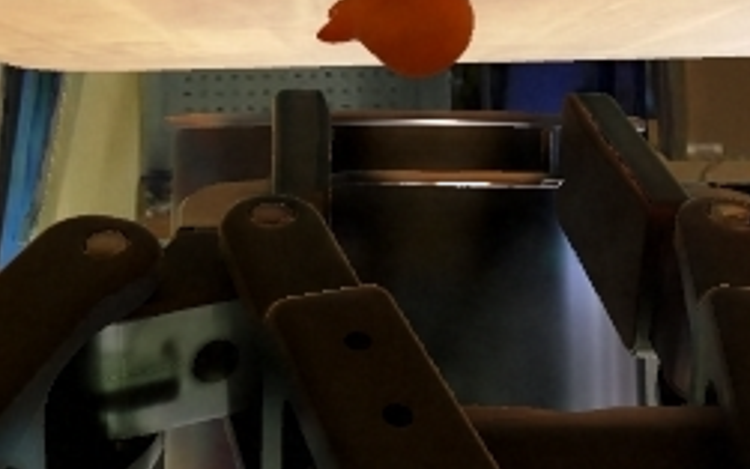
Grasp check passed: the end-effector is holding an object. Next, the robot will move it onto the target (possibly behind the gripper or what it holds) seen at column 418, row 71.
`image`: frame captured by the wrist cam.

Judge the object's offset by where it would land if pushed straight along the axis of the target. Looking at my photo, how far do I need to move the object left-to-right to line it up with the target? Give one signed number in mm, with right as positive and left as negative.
+4.4 mm

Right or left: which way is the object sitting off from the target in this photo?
left
